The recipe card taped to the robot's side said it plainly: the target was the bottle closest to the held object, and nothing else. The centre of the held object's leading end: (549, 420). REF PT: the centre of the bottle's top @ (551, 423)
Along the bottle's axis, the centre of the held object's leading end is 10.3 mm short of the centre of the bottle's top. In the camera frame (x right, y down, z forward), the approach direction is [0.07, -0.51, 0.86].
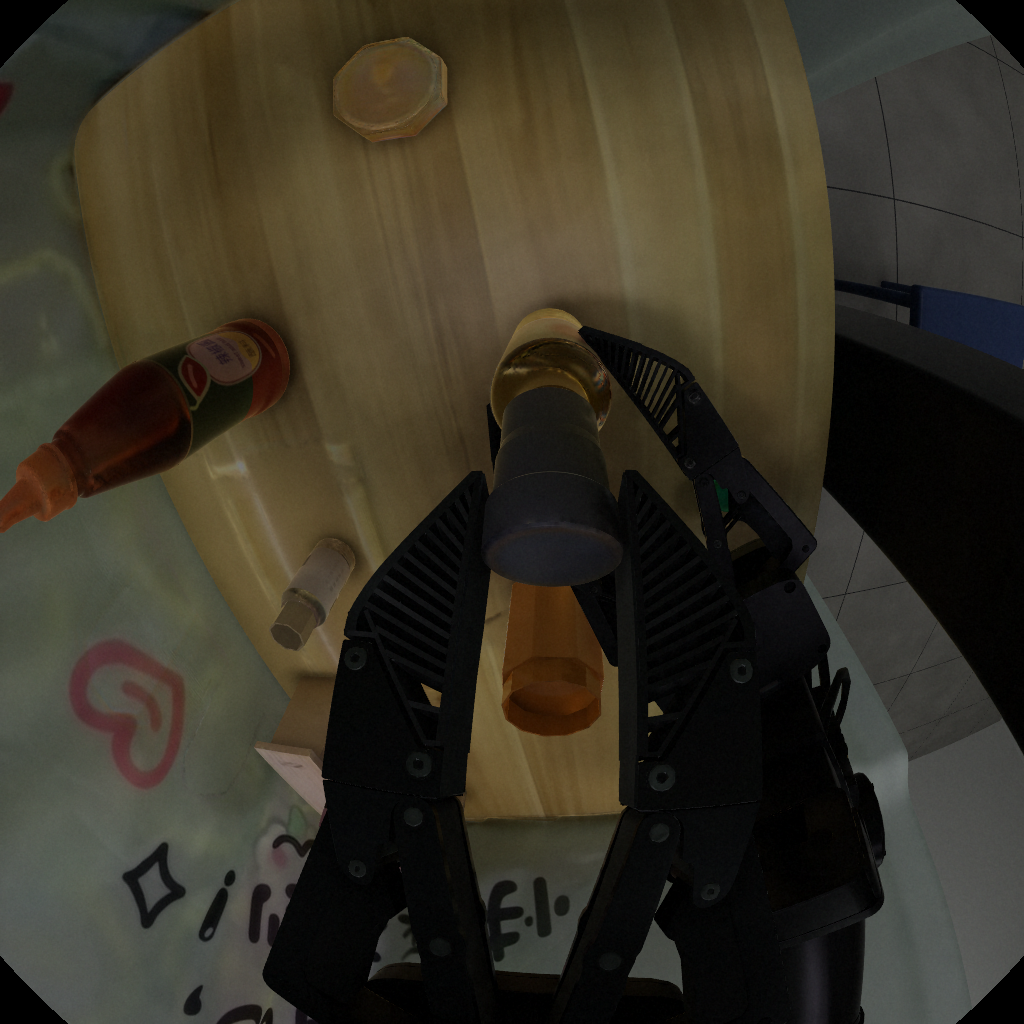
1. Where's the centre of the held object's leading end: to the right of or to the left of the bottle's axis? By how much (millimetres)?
Left, 0.5 mm
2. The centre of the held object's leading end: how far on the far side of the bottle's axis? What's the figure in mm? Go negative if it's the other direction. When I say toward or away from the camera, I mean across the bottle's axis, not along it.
-4.5
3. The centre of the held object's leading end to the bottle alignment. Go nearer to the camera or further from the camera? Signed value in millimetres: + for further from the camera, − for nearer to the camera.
4.5
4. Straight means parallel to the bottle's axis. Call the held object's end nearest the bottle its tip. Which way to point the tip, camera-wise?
Away from the camera.
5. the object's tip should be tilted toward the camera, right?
no
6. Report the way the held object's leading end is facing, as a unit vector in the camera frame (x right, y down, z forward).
[0.04, -0.85, 0.53]
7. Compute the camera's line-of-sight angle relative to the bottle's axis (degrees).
20°
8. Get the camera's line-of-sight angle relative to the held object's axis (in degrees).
47°
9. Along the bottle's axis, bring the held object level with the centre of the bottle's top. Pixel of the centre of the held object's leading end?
(549, 409)
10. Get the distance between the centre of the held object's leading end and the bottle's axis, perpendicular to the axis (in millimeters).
4.6 mm
